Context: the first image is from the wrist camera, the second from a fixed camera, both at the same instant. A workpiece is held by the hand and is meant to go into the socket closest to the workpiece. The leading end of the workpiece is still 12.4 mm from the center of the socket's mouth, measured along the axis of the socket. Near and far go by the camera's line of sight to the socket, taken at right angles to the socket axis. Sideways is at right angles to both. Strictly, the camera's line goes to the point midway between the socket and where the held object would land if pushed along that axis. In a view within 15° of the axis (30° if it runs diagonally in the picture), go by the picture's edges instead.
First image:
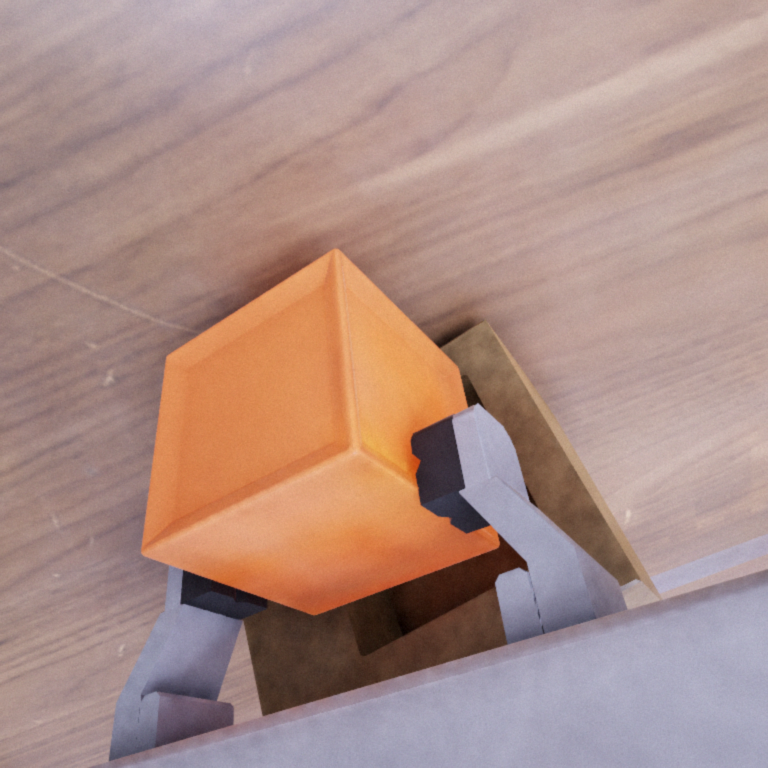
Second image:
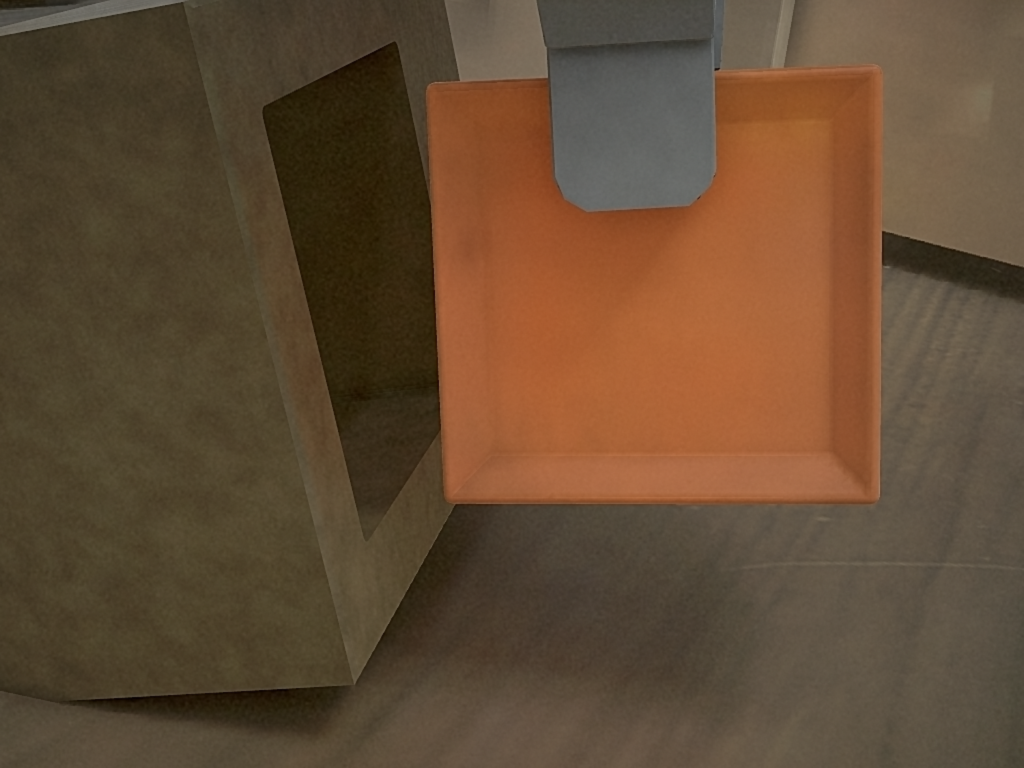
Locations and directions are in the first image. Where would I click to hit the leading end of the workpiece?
(389, 487)
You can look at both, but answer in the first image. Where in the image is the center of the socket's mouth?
(416, 507)
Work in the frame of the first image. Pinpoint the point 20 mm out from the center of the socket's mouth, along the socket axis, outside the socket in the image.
(381, 486)
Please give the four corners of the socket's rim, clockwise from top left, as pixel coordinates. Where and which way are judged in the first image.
(305, 473), (466, 373), (561, 551), (361, 658)
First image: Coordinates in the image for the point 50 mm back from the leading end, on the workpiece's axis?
(255, 402)
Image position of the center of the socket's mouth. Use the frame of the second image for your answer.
(382, 271)
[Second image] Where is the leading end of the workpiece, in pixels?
(470, 277)
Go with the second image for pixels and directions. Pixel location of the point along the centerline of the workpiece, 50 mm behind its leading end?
(832, 269)
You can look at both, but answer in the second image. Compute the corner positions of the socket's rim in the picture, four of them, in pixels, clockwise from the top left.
(260, 107), (396, 40), (468, 387), (365, 545)
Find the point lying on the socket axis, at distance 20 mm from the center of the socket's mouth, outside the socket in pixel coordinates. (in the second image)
(517, 253)
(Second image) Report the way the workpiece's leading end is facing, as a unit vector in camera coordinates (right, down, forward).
[-0.99, 0.01, 0.15]
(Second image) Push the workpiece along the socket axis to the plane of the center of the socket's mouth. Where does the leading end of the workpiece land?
(388, 287)
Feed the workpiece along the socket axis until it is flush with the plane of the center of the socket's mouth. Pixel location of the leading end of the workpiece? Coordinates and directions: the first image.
(410, 500)
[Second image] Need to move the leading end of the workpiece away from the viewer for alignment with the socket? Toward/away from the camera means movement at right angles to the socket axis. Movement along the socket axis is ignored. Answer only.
No
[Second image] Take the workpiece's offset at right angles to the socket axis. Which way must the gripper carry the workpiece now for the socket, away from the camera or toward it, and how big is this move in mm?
Toward the camera, 2 mm.
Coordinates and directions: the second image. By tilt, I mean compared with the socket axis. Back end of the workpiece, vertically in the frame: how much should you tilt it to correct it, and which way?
6.0°, up
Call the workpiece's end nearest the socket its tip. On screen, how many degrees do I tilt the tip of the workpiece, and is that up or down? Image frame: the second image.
6.0°, down
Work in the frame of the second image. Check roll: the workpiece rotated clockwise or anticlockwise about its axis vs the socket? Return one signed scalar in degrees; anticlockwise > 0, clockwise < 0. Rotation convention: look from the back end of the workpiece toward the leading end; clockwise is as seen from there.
-10.3
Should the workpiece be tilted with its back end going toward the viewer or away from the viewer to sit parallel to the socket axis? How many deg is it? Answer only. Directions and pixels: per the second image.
Toward, 5.4°
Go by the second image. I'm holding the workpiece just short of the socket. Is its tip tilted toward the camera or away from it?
Toward the camera.
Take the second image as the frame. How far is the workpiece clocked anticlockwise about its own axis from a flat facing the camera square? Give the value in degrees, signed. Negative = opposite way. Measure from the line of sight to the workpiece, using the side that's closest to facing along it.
5.6
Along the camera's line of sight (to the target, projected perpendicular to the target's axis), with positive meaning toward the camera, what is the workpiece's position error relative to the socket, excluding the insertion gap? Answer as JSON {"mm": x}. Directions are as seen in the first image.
{"mm": -3}
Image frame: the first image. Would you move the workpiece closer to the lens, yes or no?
Yes
